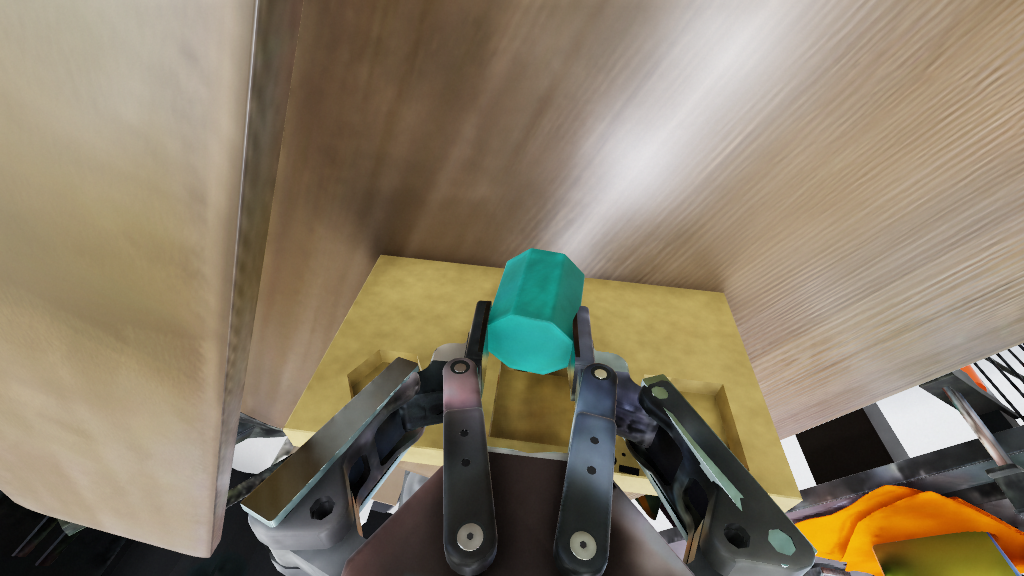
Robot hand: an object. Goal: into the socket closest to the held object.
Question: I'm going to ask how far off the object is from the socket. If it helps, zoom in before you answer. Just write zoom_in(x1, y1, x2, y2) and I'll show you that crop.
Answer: zoom_in(430, 260, 680, 510)
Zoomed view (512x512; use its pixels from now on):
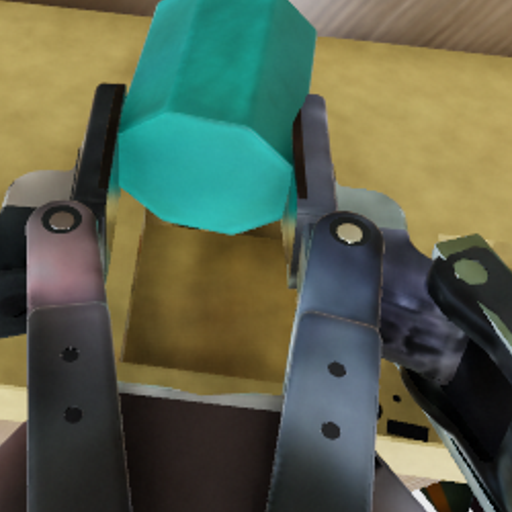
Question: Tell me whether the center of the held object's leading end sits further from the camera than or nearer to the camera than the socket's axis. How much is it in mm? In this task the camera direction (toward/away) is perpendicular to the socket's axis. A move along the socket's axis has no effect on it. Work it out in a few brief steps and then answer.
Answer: Leading end at (213, 155), socket at (218, 284)
Gap along the axis ≈ 20.4 mm
Pushed straight in, it lands at (206, 208)
Its miss has a component of 73.1 px further from the camera
Scale that way ≈ 3.47 px/mm
Offset = 73.1 / 3.47 = 21.1 mm
Answer: 21.1 mm further
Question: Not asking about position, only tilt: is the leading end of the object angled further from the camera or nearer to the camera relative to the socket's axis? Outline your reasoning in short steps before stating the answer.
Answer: If it were straight, the object would be seen about 40° from end-on
It's seen about 38° from end-on
Its rear end leans 40 - 38 = 2° nearer to the camera, so its leading end points further from the camera
Answer: Further
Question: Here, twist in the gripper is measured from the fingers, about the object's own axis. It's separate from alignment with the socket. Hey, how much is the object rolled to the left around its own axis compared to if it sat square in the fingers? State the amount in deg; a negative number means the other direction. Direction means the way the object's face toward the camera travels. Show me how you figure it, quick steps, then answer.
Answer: Across its leading end, its midline runs from (174, 148) to (251, 163)
Square in the fingers, that would run from (174, 152) to (252, 158)
So it's rolled about 8° to the left
Answer: 8
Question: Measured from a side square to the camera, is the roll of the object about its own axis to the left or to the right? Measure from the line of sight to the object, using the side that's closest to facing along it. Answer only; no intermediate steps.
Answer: Left
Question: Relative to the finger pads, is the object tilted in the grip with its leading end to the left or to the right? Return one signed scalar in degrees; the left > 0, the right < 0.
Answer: 1
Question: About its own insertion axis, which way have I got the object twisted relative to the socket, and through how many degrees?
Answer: Clockwise, through 5 degrees.
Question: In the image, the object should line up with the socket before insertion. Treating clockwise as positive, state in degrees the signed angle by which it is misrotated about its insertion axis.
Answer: +5°
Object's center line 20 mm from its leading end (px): (220, 100)
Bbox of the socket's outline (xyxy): [119, 198, 303, 386]
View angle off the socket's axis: 32°
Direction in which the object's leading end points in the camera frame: [-0.04, 0.69, 0.72]
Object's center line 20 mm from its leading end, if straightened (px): (220, 96)
